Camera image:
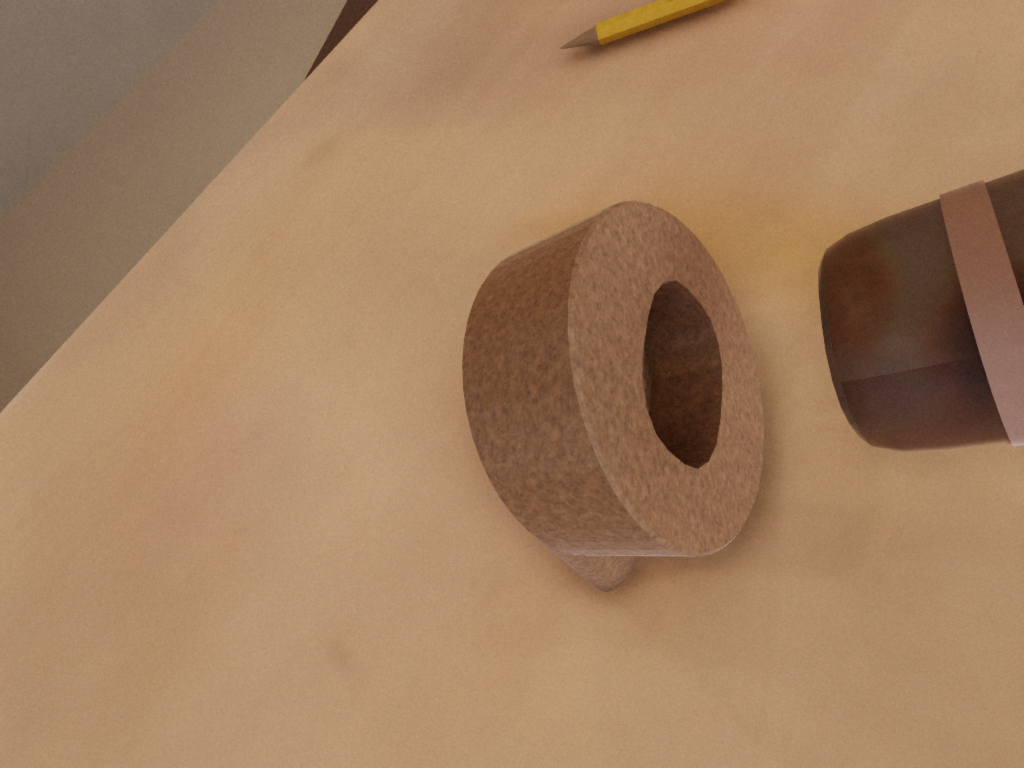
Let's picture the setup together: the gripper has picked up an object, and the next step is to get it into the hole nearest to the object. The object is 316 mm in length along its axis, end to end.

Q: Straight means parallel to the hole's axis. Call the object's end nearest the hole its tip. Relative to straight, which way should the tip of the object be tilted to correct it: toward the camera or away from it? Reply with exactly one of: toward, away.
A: away
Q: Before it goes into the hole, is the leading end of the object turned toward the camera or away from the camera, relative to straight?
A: toward
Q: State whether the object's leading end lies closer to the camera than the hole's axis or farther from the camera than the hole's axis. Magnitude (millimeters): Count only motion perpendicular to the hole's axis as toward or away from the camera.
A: closer, 4.2 mm
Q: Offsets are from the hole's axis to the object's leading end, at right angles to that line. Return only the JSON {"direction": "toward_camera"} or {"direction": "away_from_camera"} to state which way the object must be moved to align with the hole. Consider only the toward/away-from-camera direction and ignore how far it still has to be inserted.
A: {"direction": "away_from_camera"}
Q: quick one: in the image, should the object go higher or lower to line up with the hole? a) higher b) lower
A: a
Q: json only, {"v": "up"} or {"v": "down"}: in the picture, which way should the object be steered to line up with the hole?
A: {"v": "up"}
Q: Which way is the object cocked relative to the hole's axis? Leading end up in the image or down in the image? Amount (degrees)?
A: down, 2°
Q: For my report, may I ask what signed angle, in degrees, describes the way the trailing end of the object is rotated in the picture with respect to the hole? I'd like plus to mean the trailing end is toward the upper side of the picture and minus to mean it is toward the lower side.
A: +2°
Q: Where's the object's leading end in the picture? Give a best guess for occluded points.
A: (843, 346)
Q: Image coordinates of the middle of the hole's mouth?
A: (686, 371)
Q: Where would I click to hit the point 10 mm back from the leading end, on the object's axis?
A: (929, 325)
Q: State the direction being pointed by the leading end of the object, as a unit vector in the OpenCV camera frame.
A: [-0.73, 0.22, 0.64]
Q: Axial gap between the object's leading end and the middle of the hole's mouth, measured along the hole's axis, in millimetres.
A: 25.9 mm
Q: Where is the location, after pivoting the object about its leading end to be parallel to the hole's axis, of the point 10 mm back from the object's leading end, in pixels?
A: (929, 328)
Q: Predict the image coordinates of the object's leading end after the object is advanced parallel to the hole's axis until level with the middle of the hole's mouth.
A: (676, 382)
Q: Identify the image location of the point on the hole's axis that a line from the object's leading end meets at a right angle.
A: (849, 334)
